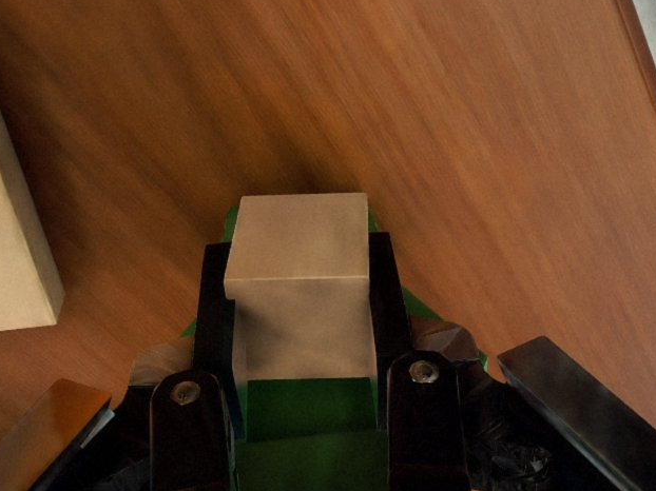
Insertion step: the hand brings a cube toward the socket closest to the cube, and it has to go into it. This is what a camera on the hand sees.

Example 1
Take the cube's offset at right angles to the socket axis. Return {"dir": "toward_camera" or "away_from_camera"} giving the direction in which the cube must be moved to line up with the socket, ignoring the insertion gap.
{"dir": "toward_camera"}
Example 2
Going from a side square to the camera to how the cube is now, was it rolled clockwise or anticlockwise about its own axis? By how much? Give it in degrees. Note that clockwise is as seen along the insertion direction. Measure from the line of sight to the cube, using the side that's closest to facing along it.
7 degrees clockwise
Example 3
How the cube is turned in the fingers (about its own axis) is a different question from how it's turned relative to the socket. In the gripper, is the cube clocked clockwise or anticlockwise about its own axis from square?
Clockwise
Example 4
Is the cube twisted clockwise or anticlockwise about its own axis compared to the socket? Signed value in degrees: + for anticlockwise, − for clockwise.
-6
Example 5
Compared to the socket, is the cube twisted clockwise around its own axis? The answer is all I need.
Yes
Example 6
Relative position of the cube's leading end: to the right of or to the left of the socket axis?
Right
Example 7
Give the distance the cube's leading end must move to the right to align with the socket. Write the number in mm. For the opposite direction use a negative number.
-1
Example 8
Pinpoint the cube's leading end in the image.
[309, 331]
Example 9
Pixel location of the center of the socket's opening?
[310, 374]
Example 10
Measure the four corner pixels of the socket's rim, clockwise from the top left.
[241, 329], [370, 315], [390, 426], [239, 444]
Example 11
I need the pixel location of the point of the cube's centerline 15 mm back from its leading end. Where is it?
[304, 281]
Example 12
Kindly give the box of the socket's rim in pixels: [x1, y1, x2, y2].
[239, 315, 390, 444]
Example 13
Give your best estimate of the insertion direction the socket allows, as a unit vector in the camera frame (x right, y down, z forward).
[0.05, 0.82, 0.58]
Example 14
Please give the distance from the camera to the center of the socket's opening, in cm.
18.1 cm
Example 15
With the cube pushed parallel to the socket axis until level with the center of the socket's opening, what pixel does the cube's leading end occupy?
[312, 361]
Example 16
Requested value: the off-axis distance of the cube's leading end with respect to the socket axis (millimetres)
4
